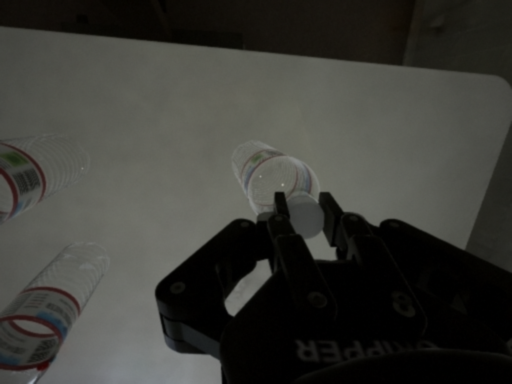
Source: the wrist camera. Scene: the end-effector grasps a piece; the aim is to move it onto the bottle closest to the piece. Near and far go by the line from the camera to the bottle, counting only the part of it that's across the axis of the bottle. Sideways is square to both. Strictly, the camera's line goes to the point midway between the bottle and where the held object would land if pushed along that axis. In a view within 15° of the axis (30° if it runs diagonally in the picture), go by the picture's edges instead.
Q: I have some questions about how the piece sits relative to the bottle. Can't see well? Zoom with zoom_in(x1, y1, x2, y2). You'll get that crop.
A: zoom_in(240, 150, 340, 250)
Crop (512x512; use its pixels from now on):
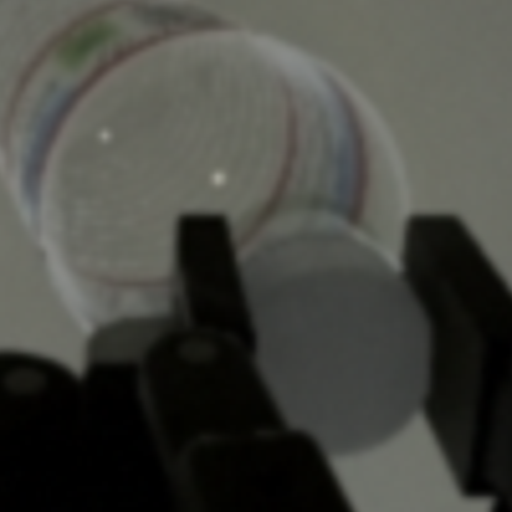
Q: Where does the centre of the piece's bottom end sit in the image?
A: (311,325)
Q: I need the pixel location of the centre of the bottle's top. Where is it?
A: (297,287)
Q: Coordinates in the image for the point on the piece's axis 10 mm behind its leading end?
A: (325,353)
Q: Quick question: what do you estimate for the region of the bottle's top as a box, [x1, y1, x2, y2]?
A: [203, 194, 389, 376]
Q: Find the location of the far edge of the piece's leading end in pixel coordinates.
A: (376,391)
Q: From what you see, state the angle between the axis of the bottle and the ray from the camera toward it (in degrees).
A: 32.1°
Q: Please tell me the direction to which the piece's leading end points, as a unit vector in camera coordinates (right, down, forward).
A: [0.01, -0.29, 0.96]
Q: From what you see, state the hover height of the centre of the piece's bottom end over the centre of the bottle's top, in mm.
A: 11.9 mm
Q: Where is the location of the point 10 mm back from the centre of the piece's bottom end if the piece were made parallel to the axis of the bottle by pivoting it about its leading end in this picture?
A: (341,355)
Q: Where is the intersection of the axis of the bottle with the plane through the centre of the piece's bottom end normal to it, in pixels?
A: (330,319)
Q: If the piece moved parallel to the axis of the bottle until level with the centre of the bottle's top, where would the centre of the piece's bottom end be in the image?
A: (280,293)
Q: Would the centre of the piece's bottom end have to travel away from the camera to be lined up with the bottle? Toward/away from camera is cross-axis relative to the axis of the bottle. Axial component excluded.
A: Yes
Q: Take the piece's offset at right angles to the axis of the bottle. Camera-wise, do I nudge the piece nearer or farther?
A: farther
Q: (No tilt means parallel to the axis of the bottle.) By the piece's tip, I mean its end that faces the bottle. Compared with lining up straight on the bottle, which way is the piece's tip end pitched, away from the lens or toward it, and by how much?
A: Away from the lens, 10.8°
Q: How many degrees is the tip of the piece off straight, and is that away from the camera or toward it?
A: 10.8°, away from the camera
